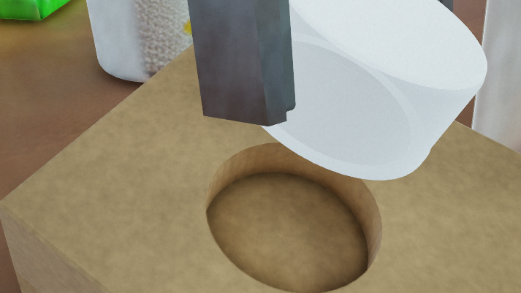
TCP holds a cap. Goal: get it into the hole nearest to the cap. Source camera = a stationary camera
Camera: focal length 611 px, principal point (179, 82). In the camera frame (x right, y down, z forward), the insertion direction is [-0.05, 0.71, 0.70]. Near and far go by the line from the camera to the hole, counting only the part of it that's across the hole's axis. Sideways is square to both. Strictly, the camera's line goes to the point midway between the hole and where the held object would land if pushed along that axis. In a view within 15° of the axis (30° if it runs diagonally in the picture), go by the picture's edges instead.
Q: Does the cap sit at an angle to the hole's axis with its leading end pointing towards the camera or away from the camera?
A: towards
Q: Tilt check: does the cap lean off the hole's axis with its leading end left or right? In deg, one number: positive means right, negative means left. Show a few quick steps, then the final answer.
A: Leading end at (328, 96)
20 mm back along its center line: (382, 11)
If it were straight, that would be at (354, 13)
The difference has a component of 26.8 px right
At about 6.15 px/mm, that's 26.8 / 6.15 = 4.4 mm
Its rear end leans asin(4.4 / 20) = 13° that way, so its leading end points left
So: -13
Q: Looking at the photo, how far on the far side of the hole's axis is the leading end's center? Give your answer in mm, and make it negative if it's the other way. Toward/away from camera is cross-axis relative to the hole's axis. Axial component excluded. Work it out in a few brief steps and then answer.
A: Leading end at (328, 96), hole at (293, 210)
Gap along the axis ≈ 38.1 mm
Pushed straight in, it lands at (292, 210)
Its miss has a component of 0.5 px towards the camera
Scale that way ≈ 3.5 px/mm
Offset = 0.5 / 3.5 = 0.1 mm
So: -0.1
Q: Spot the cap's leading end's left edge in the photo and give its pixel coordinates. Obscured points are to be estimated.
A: (233, 48)
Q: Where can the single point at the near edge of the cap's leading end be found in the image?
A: (313, 162)
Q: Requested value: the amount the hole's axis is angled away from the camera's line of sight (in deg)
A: 36
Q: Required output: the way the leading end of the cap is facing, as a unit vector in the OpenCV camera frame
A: [-0.31, 0.74, 0.60]
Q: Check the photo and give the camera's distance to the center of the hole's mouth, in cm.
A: 14.8 cm
